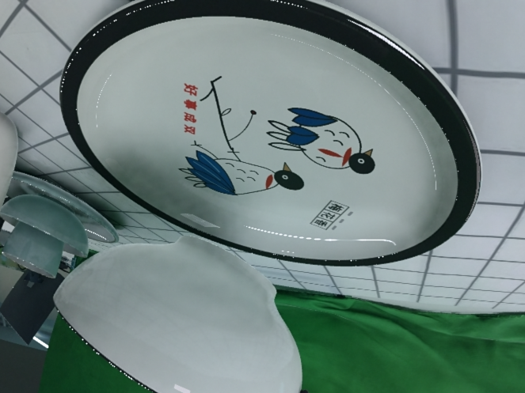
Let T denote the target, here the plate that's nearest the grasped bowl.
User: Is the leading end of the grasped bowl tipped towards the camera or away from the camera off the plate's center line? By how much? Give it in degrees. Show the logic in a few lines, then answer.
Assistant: If it were straight, the grasped bowl would be seen about 78° from end-on
It's seen about 77° from end-on
Its rear end leans 78 - 77 = 1° towards the camera, so its leading end points away from the camera
Answer: away, 1°
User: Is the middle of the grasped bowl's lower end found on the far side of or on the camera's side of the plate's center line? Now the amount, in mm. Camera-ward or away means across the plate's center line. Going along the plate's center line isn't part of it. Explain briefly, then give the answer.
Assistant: Leading end at [227, 266], plate at [252, 194]
Gap along the axis ≈ 32.0 mm
Pushed straight in, it lands at [246, 205]
Its miss has a component of 11.7 px away from the camera
Scale that way ≈ 0.9 px/mm
Offset = 11.7 / 0.9 = 13.0 mm
Answer: far side, 13.0 mm
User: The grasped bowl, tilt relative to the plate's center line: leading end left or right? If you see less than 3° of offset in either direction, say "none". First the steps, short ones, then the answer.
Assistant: Leading end at [227, 266]
50 mm back along its center line: [170, 361]
If it were straight, that would be at [194, 372]
The difference has a component of 26.2 px left
At about 2.31 px/mm, that's 26.2 / 2.31 = 11.3 mm
Its rear end leans asin(11.3 / 50) = 13° that way, so its leading end points right
Answer: right
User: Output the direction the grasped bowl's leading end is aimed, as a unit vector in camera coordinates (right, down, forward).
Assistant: [0.48, -0.80, 0.35]
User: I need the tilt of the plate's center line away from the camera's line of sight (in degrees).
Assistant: 64°
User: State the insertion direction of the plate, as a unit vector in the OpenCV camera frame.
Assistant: [0.28, -0.90, 0.34]
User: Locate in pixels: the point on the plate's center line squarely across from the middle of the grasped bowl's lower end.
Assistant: [231, 261]
